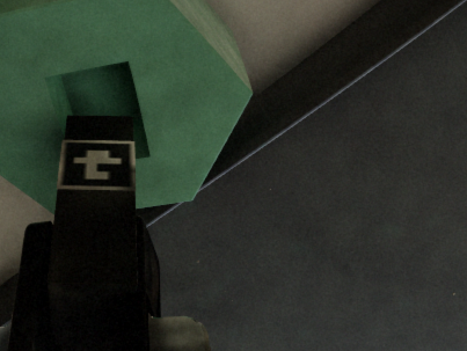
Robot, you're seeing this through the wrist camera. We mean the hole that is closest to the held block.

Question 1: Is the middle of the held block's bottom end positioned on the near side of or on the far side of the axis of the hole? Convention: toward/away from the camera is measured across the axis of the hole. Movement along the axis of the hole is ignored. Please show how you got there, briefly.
Leading end at x=99, y=141, hole at x=99, y=118
Gap along the axis ≈ 0.5 mm
Pushed straight in, it lands at x=99, y=140
Its miss has a component of 21.9 px to the far side
Scale that way ≈ 2.64 px/mm
Offset = 21.9 / 2.64 = 8.3 mm
Answer: Far side
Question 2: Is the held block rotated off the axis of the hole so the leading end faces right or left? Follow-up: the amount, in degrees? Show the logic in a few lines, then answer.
Leading end at x=99, y=141
50 mm back along its center line: x=94, y=267
If it were straight, that would be at x=95, y=268
The difference has a component of 1.4 px left
At about 4.08 px/mm, that's 1.4 / 4.08 = 0.3 mm
Its tail end leans asin(0.3 / 50) = 0° that way
Answer: 0°
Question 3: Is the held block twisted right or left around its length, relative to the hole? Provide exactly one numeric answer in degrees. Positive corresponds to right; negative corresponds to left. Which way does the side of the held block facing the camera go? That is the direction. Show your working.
Across its leading end, its midline runs from x=67, y=140 to x=131, y=142
Matched to the hole, that would run from x=68, y=146 to x=131, y=136
So it's rolled about 14° right
Answer: 14
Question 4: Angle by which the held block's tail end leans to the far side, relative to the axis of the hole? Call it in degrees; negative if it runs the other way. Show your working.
If it were straight, the held block would be seen about 38° from end-on
It's seen about 38° from end-on
Its tail end leans 38 - 38 = 0°
Answer: 0
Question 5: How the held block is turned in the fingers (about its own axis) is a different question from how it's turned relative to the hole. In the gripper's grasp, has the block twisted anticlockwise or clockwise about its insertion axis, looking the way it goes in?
Clockwise
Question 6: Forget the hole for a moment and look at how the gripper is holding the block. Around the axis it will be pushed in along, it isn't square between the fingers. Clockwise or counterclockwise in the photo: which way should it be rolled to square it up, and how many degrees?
counterclockwise, 14 degrees
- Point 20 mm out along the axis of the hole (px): x=98, y=161
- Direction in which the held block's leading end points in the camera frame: [0.03, -0.72, 0.69]
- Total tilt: 0°
